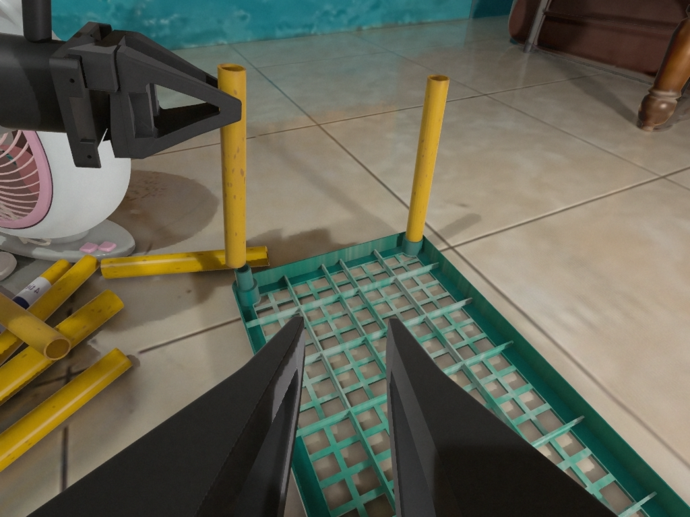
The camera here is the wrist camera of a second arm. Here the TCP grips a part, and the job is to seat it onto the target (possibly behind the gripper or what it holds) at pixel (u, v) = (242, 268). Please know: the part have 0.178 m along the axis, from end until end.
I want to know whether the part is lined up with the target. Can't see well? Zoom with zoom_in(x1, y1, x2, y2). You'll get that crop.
zoom_in(180, 200, 280, 300)
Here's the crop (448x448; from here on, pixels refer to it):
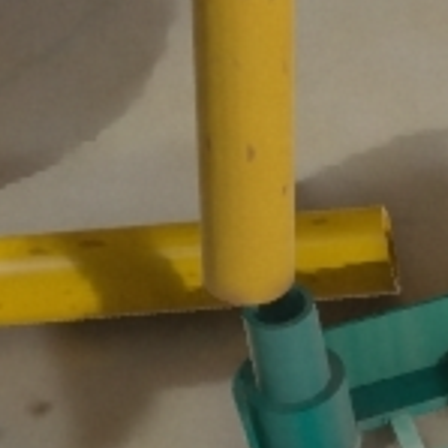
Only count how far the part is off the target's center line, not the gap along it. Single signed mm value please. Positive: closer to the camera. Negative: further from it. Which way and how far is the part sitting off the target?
-6
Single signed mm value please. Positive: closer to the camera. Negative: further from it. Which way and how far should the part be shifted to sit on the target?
6
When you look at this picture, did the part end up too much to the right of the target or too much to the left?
left
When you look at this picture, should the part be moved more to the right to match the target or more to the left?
right
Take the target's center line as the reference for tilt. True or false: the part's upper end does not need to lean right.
true
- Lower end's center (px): [248, 275]
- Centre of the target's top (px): [278, 305]
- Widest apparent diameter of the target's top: 73 px
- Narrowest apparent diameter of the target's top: 46 px
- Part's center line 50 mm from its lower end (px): [244, 86]
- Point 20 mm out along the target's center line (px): [263, 235]
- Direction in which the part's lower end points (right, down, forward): [-0.16, 0.77, 0.62]
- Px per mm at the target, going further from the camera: 3.0
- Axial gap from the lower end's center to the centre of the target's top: 5 mm
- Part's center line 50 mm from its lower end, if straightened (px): [206, 88]
